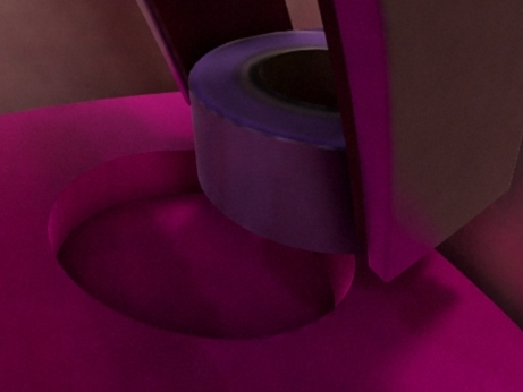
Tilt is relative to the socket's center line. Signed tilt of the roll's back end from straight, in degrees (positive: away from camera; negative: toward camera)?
-8°

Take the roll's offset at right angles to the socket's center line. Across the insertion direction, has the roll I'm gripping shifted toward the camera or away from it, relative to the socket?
It has shifted away from the camera.

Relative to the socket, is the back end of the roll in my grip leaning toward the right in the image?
No

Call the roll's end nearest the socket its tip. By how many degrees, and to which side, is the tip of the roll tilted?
10° to the right

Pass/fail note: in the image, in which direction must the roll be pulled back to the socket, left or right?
Left

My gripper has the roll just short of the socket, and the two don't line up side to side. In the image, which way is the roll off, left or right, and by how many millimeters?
Right, 17 mm

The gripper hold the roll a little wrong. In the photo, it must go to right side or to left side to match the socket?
Left side
